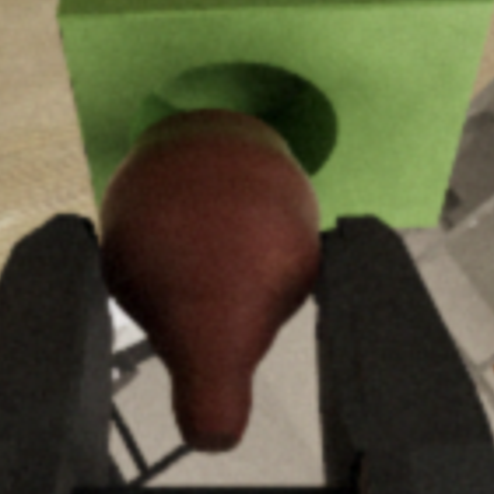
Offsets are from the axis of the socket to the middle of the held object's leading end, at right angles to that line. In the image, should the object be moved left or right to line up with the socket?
Right
